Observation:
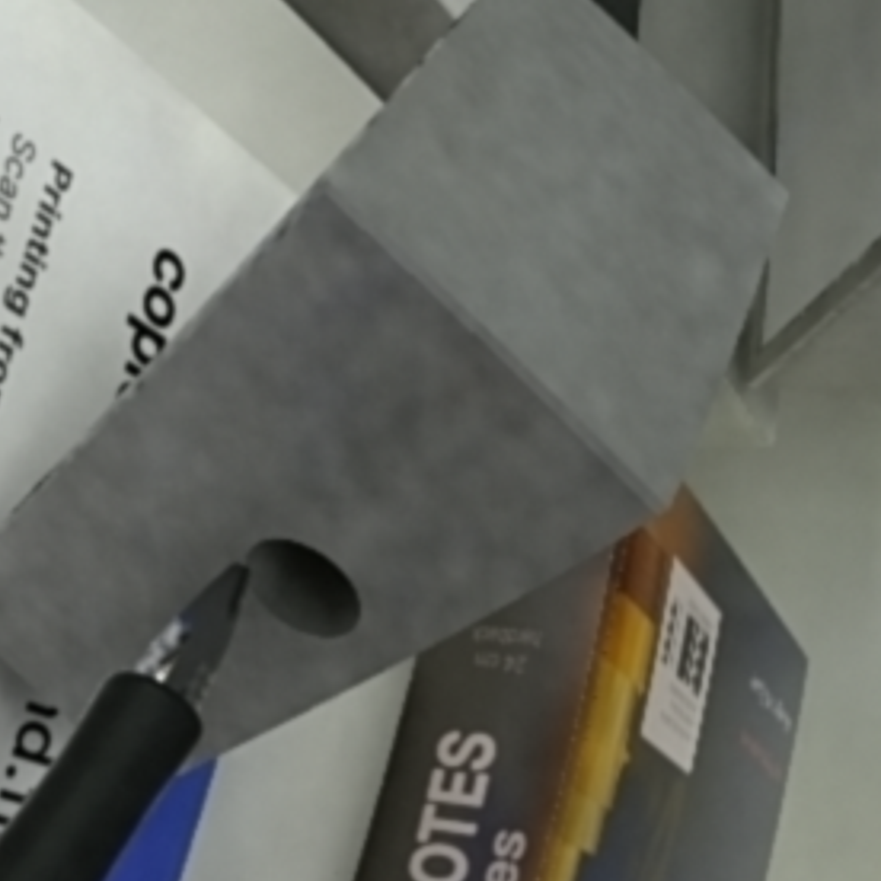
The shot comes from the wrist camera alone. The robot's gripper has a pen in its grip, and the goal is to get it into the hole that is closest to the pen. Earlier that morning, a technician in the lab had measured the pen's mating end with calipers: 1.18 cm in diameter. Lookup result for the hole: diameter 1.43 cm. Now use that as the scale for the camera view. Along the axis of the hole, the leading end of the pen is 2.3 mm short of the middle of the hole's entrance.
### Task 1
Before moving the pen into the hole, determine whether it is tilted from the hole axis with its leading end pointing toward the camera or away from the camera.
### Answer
Toward
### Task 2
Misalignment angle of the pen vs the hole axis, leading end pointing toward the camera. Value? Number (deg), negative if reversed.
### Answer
7
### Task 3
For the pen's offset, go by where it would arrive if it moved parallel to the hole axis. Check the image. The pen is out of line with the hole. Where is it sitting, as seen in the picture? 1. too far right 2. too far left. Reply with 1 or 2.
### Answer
2
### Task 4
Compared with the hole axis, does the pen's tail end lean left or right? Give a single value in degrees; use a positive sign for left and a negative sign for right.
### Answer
-4
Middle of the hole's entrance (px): (301, 589)
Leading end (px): (241, 569)
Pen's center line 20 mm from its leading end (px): (147, 717)
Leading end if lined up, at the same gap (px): (291, 603)
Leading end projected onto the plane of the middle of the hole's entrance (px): (252, 555)
